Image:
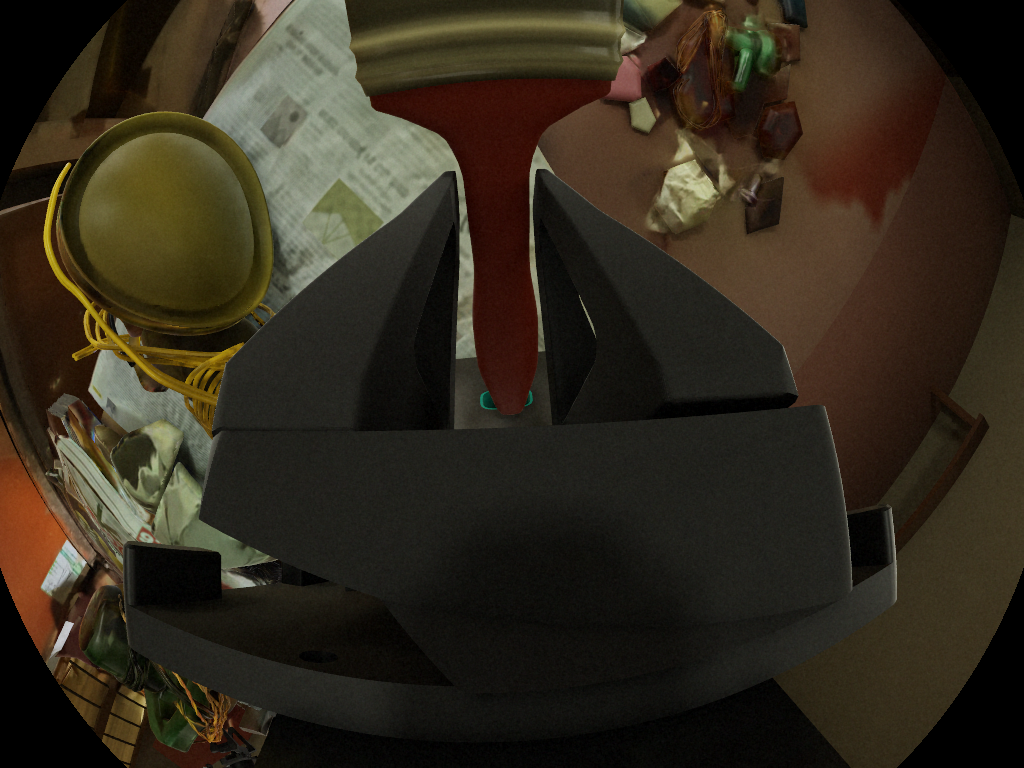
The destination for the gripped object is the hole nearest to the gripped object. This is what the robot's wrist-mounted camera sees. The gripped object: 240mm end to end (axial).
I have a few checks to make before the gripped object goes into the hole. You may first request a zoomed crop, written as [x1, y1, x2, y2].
[380, 270, 620, 510]
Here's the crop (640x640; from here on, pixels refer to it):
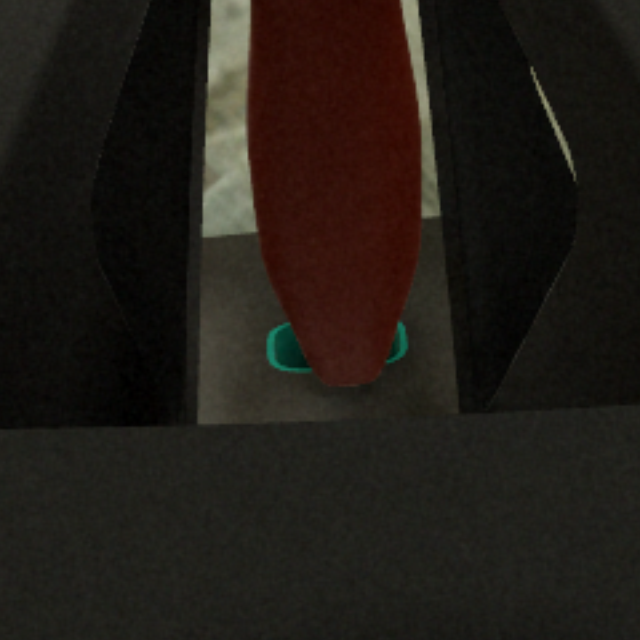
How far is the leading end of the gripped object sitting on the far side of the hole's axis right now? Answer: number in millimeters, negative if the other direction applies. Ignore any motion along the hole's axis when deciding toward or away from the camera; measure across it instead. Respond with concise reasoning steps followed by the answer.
Leading end at (349, 378), hole at (336, 342)
Gap along the axis ≈ 3.2 mm
Pushed straight in, it lands at (350, 389)
Its miss has a component of 47.8 px nearer to the camera
Scale that way ≈ 4.27 px/mm
Offset = 47.8 / 4.27 = 11.2 mm
=> -11.2
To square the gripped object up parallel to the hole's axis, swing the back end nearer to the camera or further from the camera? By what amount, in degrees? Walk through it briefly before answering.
If it were straight, the gripped object would be seen about 38° from end-on
It's seen about 30° from end-on
Its back end leans 38 - 30 = 8° nearer to the camera, so its leading end points further from the camera
=> 8° further
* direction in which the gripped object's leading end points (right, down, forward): [0.03, 0.56, 0.83]
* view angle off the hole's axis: 40°
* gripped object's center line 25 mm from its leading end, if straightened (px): (341, 281)
